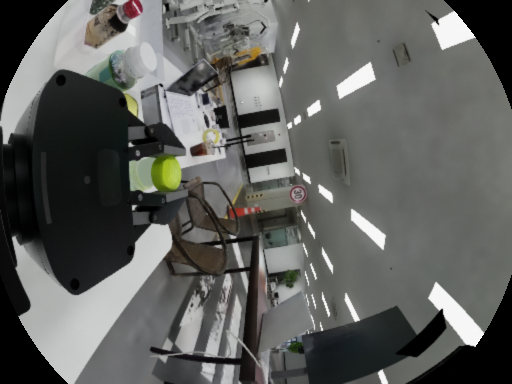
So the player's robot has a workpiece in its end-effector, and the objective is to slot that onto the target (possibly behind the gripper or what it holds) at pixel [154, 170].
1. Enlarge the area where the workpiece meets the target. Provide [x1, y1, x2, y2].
[100, 120, 200, 220]
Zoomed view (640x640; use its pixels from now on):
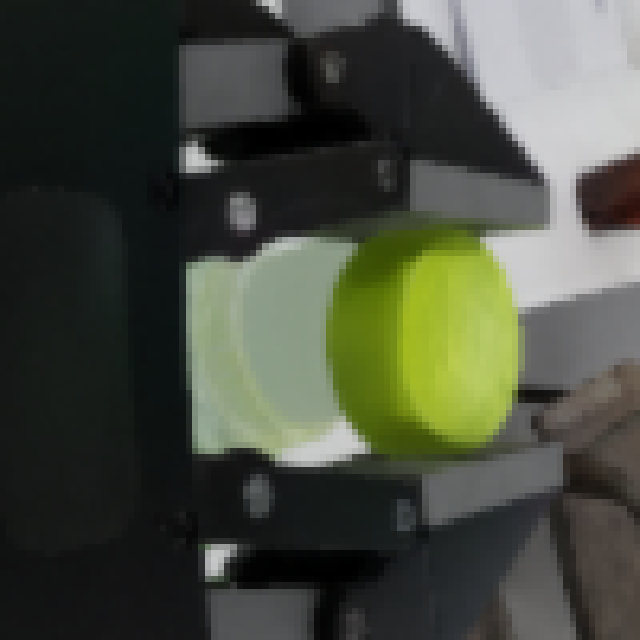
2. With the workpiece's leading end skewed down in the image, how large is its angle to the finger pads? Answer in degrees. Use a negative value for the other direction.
+1
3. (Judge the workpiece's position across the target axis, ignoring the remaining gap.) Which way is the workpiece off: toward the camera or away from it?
Toward the camera, 6 mm.
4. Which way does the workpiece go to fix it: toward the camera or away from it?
Away from the camera, 6 mm.
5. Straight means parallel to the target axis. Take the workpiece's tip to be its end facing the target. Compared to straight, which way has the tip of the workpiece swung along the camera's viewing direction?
Away from the camera
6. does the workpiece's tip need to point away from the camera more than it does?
no
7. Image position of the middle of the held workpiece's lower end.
(398, 345)
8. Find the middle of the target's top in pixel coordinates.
(348, 323)
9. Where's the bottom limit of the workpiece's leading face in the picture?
(415, 456)
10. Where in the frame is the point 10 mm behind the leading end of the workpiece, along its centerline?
(456, 340)
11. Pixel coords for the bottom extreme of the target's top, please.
(369, 412)
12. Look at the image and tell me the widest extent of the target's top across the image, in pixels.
182 px
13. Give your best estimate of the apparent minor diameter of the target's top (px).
96 px
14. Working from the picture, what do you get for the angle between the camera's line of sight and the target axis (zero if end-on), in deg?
57 degrees
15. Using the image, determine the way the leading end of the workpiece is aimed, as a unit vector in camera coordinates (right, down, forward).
[-0.99, 0.02, 0.16]
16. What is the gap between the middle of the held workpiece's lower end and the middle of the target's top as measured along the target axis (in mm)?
11 mm
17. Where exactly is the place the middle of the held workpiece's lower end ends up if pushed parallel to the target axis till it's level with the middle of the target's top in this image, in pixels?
(335, 361)
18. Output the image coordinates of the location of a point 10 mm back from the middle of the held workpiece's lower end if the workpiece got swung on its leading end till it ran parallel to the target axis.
(460, 329)
